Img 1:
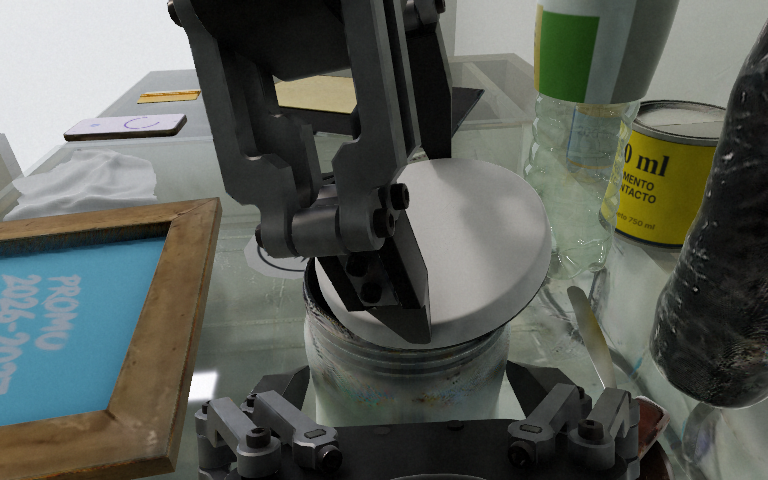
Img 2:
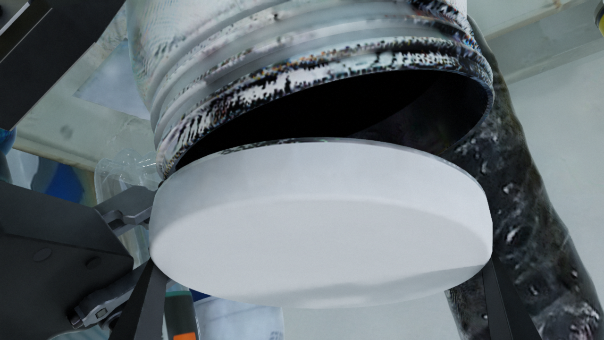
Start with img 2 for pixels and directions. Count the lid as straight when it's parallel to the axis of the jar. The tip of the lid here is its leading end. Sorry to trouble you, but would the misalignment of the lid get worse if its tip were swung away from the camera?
Yes
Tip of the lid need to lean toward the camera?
Yes
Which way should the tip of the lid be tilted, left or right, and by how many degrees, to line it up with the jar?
Left, 13 degrees
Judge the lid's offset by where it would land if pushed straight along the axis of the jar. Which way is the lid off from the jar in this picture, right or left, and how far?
Left, 7.9 mm
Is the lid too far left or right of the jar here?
left
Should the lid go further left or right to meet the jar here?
right
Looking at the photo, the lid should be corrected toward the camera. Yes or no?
Yes
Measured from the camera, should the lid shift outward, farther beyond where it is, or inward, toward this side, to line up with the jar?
Inward
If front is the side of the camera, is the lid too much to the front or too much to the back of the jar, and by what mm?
Too much to the back, 10.5 mm.
